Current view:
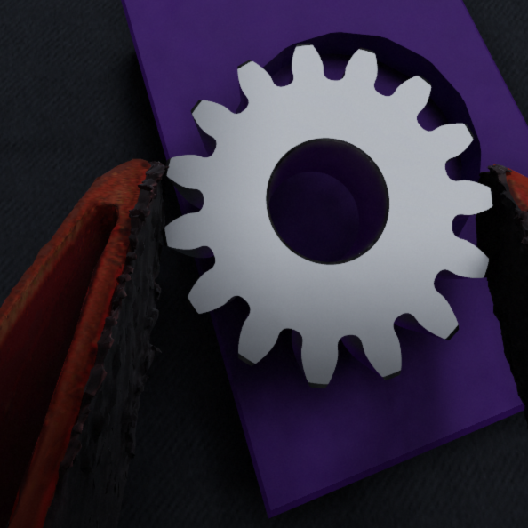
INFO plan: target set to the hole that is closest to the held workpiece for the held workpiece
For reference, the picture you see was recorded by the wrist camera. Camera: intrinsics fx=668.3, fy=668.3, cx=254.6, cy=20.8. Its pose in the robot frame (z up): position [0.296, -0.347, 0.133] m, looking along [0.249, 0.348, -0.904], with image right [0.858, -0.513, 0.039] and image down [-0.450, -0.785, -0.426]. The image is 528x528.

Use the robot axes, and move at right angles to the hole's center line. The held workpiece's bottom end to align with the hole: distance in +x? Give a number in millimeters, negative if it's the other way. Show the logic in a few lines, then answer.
Move right ≈ 9.3 mm, along [0.86, -0.51, 0.00]
Move down in the image ≈ -13.8 mm, along [-0.51, -0.86, 0.00]
x: 9.3 × 0.86 + -13.8 × -0.51 = 15.0 mm
=> 15.0
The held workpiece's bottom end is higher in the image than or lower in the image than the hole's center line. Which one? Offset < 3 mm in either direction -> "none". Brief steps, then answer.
Bottom at [312, 218], hole at [355, 147]
Gap along the axis ≈ 7.6 mm
Pushed straight in, it lands at [307, 225]
Its miss has a component of 78.9 px down in the image
Scale that way ≈ 5.71 px/mm
Offset = 78.9 / 5.71 = 13.8 mm
=> lower
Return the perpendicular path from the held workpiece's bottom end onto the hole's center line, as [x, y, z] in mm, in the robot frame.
[15.1, 7.1, 0.0]
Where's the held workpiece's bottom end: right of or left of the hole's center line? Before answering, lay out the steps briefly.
Bottom at [312, 218], hole at [355, 147]
Gap along the axis ≈ 7.6 mm
Pushed straight in, it lands at [307, 225]
Its miss has a component of 52.3 px left
Scale that way ≈ 5.62 px/mm
Offset = 52.3 / 5.62 = 9.3 mm
=> left
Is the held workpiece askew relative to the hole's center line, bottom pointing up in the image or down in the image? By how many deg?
up, 3 degrees
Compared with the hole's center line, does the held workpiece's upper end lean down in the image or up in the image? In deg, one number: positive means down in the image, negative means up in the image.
3
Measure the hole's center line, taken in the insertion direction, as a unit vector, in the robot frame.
[0.00, 0.00, -1.00]
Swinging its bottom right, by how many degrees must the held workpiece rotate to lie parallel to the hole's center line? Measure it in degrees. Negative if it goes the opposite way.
-3
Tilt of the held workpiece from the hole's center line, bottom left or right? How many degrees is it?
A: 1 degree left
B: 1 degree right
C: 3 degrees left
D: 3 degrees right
D
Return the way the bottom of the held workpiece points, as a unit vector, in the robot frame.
[0.07, 0.03, -1.00]
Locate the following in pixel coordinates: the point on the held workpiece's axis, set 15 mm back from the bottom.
[320, 208]
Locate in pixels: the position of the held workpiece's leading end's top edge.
[308, 91]
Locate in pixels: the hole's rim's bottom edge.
[364, 282]
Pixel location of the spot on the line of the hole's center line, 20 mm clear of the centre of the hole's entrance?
[378, 114]
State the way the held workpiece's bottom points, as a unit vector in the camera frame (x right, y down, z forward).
[0.01, 0.37, 0.93]
